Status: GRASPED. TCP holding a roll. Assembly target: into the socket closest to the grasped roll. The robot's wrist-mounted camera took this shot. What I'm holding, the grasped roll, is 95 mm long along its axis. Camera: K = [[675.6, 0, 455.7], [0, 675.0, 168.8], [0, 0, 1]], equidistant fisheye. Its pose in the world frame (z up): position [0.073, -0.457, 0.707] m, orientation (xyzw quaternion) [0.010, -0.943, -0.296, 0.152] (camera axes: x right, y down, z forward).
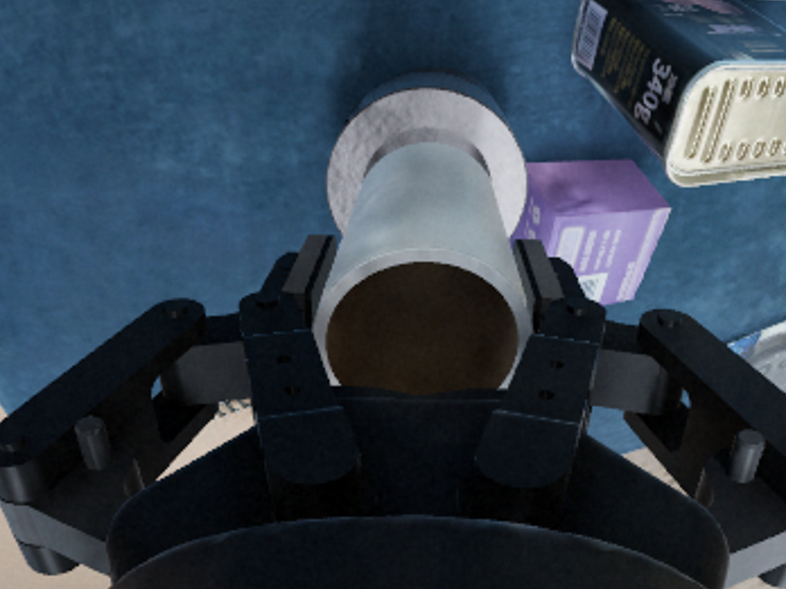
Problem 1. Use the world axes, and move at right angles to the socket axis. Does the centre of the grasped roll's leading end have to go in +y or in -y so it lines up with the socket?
+y

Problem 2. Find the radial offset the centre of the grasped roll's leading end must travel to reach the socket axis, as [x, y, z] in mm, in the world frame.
[0.1, 3.2, 1.0]

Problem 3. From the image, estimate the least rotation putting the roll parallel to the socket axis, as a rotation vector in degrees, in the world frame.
[-1, 0, 0]

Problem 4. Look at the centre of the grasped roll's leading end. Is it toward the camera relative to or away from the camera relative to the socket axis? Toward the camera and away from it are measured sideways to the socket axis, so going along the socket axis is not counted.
Toward

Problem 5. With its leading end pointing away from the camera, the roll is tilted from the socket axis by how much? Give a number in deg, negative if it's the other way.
1

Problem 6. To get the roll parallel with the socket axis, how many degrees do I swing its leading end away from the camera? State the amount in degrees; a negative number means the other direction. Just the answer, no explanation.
-1
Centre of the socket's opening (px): [426, 188]
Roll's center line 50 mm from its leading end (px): [424, 263]
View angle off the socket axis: 17°
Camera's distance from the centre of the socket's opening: 26.3 cm
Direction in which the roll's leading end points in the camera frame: [-0.03, -0.26, 0.97]

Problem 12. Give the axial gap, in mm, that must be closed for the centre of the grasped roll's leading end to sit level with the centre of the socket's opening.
Unclear at this size: roughly 28 to 56 mm. A closer look would settle it.
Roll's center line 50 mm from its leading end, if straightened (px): [424, 266]
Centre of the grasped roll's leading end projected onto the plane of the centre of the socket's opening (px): [427, 179]
